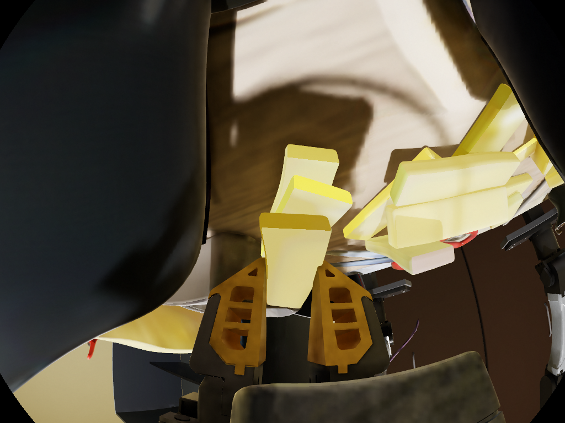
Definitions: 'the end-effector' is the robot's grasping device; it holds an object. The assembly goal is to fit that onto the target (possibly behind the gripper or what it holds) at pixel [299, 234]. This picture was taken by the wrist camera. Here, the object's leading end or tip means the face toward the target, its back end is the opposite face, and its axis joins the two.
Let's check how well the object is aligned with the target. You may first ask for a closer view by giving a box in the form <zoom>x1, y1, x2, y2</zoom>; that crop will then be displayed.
<zoom>230, 180, 400, 350</zoom>
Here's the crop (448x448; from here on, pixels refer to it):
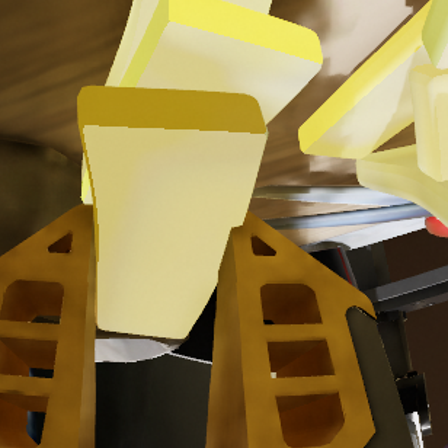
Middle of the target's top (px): [183, 144]
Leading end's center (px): [156, 230]
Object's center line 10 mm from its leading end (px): [157, 269]
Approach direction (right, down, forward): [-0.07, -0.85, 0.52]
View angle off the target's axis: 64.9°
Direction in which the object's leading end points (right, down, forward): [0.01, -0.72, 0.70]
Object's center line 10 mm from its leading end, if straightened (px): [160, 272]
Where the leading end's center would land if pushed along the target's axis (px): [152, 184]
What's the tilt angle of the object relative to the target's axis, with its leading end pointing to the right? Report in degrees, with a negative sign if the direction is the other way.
3.5
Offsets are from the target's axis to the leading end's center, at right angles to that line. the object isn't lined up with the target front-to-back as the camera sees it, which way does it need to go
forward, toward the camera
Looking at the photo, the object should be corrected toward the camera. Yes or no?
Yes
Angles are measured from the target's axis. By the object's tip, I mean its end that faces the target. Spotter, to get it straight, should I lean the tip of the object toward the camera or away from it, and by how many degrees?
Toward the camera, 13.1°
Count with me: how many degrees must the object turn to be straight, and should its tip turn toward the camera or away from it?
13.1 degrees, toward the camera.
